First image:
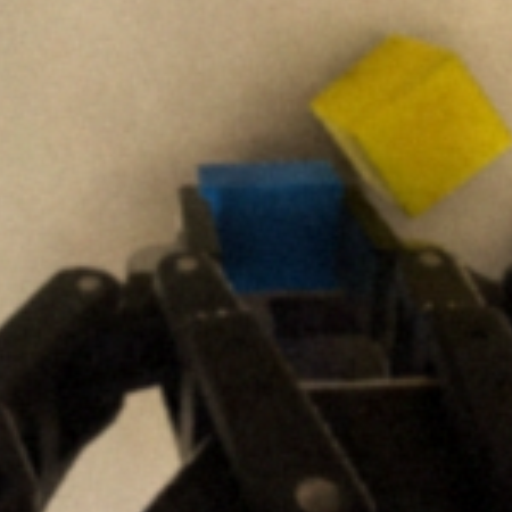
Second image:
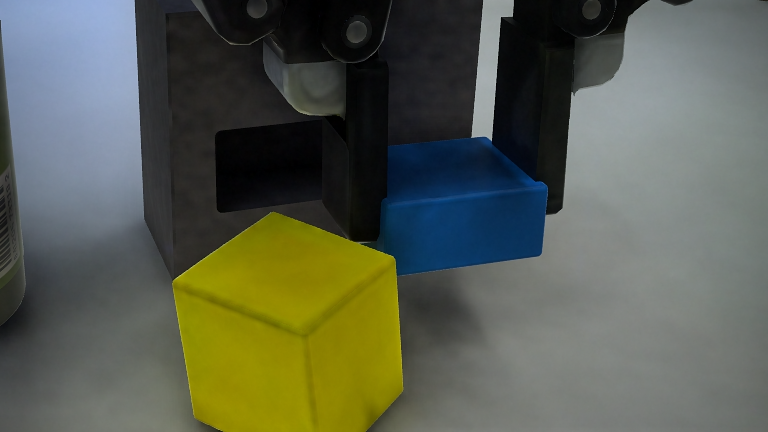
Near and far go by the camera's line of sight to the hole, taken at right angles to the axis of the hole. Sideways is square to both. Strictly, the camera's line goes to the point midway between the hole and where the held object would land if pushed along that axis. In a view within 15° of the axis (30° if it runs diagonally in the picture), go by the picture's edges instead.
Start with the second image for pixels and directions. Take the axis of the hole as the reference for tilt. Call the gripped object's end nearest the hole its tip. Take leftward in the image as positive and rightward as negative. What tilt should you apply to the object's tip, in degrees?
-2°
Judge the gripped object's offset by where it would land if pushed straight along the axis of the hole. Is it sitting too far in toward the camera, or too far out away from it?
Too far out away from it
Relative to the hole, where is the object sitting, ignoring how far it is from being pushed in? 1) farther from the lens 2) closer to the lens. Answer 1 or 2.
1
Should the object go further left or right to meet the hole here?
left
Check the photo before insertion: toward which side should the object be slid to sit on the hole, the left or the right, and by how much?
The left, 16.6 mm
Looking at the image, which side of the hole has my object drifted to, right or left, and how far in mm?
Right, 16.6 mm
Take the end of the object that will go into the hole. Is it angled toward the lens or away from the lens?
Away from the lens
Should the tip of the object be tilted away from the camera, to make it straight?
No
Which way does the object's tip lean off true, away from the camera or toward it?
Away
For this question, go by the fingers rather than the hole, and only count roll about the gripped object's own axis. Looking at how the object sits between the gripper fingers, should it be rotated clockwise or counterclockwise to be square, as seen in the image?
Counterclockwise
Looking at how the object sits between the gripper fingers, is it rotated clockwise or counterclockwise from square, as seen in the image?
Clockwise
